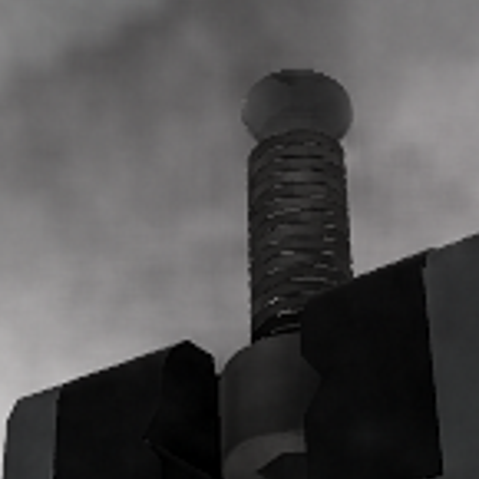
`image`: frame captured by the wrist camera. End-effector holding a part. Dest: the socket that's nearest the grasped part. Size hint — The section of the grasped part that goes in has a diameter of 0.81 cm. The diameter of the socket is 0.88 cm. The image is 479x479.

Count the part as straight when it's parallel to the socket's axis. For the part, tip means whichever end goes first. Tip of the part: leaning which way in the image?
Left
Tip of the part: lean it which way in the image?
Right
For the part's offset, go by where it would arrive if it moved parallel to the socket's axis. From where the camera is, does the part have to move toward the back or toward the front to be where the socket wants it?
front
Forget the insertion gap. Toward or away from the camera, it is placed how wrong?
Too far away from the camera
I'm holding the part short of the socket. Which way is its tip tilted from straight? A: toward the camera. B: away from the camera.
A
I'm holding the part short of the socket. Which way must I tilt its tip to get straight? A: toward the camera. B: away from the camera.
B
